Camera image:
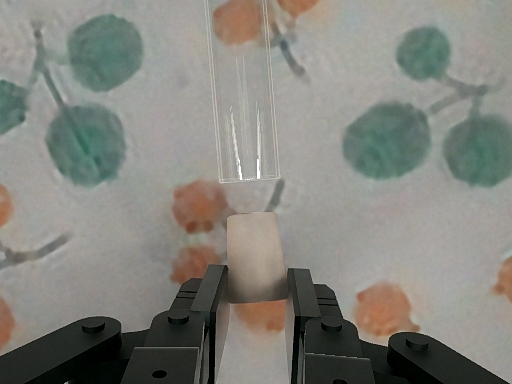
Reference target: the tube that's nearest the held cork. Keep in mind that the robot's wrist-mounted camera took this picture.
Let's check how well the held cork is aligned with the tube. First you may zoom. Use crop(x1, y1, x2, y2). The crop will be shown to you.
crop(130, 140, 350, 360)
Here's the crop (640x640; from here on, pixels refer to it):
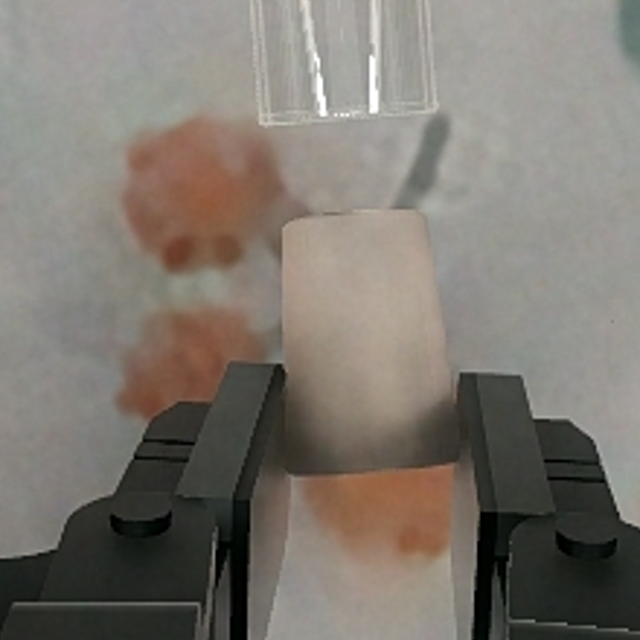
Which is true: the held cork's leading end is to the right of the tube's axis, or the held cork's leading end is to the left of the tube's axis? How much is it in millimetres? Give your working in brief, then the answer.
Leading end at (354, 218), tube at (348, 118)
Gap along the axis ≈ 11.1 mm
Pushed straight in, it lands at (346, 118)
Its miss has a component of 2.0 px left
Scale that way ≈ 9.11 px/mm
Offset = 2.0 / 9.11 = 0.2 mm
Answer: left, 0.2 mm
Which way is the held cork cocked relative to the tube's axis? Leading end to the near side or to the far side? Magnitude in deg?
far side, 11 degrees
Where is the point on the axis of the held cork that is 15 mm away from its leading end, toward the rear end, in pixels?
(365, 355)
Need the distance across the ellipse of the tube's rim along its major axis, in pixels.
156 px
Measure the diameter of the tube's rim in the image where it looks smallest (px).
1 px
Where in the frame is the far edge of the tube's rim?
(348, 118)
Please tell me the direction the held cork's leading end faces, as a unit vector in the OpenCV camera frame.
[-0.08, -0.98, 0.16]
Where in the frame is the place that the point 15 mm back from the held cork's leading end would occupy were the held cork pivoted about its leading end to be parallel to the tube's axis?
(365, 353)
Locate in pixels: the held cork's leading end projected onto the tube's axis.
(356, 219)
